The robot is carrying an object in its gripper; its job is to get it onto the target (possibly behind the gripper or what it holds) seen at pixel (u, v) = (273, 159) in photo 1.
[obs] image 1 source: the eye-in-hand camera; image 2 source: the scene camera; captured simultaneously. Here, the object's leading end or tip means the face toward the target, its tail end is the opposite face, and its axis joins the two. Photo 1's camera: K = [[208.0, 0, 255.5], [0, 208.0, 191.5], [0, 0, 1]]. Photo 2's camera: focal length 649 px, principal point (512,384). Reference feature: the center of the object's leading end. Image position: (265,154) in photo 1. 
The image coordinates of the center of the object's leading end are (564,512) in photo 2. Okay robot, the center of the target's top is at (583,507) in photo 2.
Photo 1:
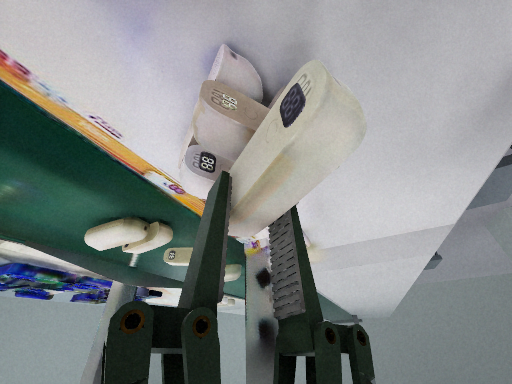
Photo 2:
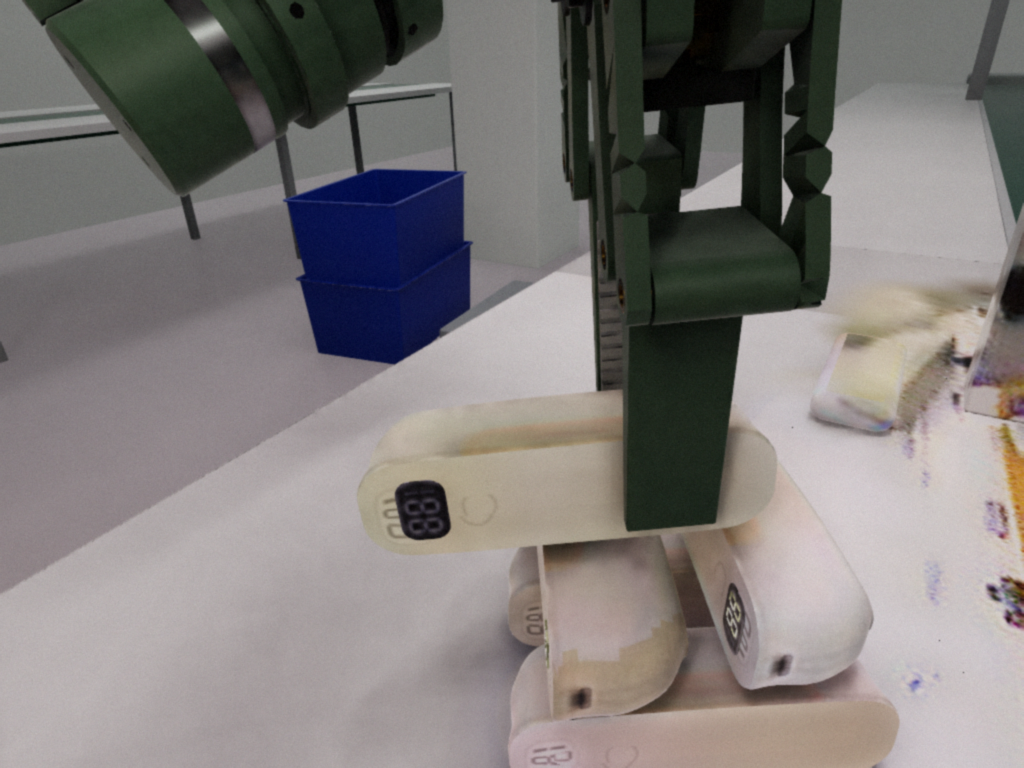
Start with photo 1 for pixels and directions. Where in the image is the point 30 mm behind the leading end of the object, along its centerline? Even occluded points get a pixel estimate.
(271,193)
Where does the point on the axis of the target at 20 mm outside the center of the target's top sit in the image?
(276,183)
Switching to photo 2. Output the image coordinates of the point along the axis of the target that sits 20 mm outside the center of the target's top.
(584,454)
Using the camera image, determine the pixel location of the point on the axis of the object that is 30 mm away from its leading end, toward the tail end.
(558,427)
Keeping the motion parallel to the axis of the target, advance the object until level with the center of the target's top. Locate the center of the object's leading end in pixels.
(564,531)
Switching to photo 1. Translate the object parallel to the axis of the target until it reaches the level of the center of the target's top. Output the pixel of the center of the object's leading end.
(265,146)
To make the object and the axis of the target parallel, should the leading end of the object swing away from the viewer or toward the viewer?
Toward
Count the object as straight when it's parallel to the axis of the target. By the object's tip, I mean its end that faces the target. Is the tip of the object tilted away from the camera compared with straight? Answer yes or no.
yes
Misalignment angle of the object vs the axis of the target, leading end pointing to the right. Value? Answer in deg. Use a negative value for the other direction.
-2
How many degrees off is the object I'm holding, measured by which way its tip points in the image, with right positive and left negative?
-2°
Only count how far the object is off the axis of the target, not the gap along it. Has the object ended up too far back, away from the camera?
No
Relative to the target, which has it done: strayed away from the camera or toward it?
toward
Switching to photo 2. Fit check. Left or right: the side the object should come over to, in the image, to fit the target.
Right
